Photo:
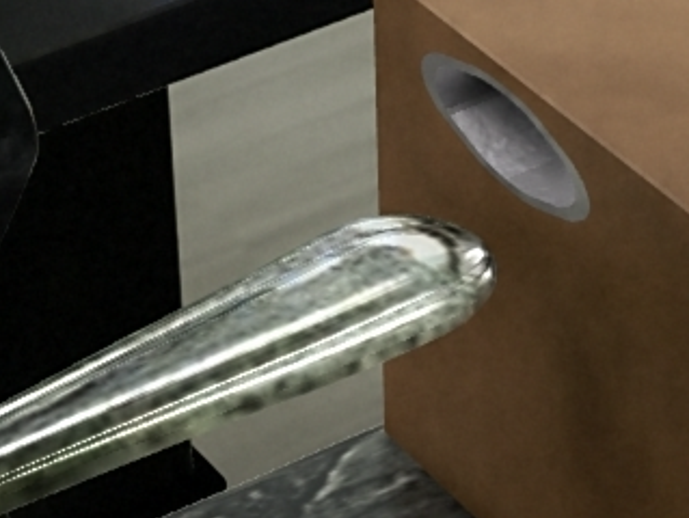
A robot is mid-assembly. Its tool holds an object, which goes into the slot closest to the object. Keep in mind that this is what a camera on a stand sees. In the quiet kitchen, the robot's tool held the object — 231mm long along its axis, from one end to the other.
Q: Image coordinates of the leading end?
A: x=477, y=242
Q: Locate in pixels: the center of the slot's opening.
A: x=503, y=135
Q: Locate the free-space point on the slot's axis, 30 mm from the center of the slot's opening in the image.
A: x=282, y=226
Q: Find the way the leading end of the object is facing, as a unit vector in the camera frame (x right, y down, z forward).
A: [0.82, -0.34, 0.47]
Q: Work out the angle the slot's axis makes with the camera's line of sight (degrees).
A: 62
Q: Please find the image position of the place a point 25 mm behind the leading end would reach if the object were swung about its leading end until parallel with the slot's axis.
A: x=290, y=321
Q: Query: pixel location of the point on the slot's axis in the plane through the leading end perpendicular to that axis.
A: x=441, y=161
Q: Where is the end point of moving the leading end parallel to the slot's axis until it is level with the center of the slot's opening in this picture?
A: x=538, y=216
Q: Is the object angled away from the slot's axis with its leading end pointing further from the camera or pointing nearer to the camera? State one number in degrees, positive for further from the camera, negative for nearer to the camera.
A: -1
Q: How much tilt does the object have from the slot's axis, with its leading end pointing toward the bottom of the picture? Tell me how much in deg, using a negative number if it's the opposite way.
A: -1
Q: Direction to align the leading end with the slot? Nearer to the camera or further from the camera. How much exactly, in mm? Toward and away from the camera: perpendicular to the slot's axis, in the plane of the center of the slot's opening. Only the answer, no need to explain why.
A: 0 mm
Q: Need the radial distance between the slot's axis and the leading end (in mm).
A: 10
